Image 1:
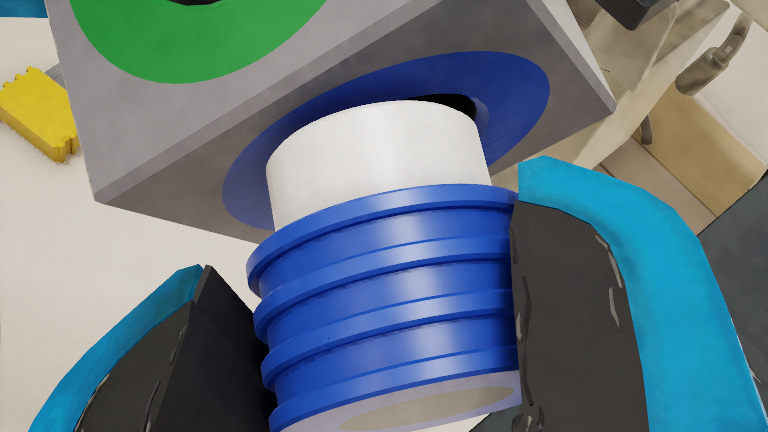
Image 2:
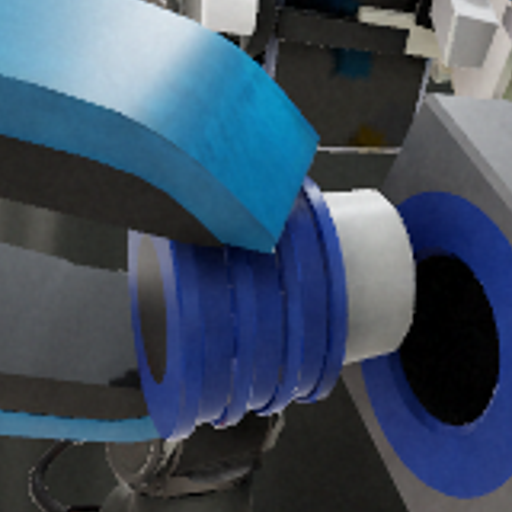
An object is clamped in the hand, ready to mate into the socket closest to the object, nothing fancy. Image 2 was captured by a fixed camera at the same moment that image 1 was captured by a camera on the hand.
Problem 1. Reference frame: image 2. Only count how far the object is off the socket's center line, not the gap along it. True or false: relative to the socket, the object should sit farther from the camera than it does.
False
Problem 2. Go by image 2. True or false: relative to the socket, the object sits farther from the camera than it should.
True
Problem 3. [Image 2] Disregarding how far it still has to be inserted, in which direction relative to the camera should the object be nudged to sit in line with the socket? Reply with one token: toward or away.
toward
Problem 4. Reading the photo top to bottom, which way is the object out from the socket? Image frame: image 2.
Toward the top
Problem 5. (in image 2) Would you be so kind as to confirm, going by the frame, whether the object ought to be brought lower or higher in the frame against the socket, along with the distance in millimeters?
Lower, 15.4 mm
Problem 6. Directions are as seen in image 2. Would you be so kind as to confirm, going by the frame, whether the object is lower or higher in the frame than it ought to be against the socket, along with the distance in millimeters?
Higher, 15.4 mm
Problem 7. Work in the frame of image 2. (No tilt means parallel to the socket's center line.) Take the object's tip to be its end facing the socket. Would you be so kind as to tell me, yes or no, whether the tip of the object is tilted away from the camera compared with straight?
No
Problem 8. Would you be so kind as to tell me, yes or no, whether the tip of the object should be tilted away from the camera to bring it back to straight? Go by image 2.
Yes
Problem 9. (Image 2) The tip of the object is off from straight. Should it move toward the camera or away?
away
